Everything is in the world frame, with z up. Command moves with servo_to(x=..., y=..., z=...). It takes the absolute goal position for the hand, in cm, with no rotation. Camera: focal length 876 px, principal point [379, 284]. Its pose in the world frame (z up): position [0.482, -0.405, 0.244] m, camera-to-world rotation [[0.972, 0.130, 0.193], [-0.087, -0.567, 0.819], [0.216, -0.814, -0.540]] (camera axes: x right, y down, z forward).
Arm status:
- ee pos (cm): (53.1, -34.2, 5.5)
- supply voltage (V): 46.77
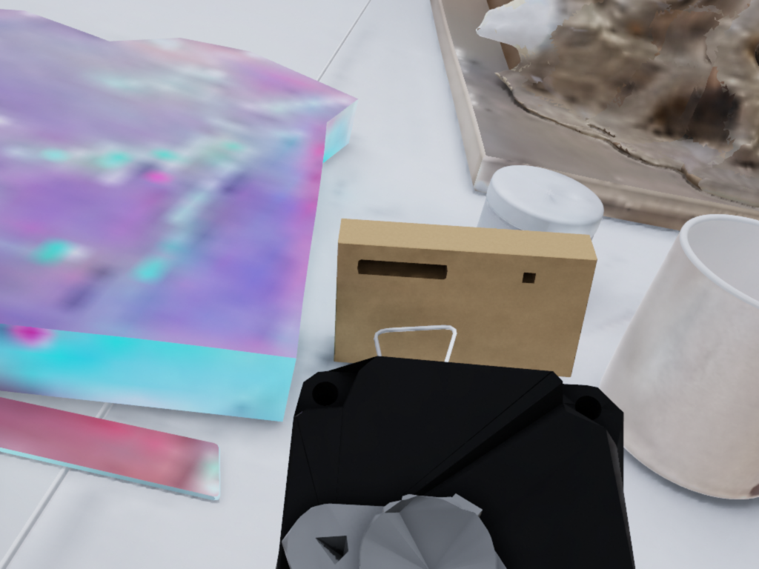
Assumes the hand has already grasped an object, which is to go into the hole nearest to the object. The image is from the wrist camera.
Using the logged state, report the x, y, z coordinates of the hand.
(53.1, -34.2, 5.5)

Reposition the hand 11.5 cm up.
servo_to(x=53.1, y=-34.2, z=17.0)

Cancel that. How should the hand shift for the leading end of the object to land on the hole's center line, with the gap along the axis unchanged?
servo_to(x=52.4, y=-34.1, z=5.9)
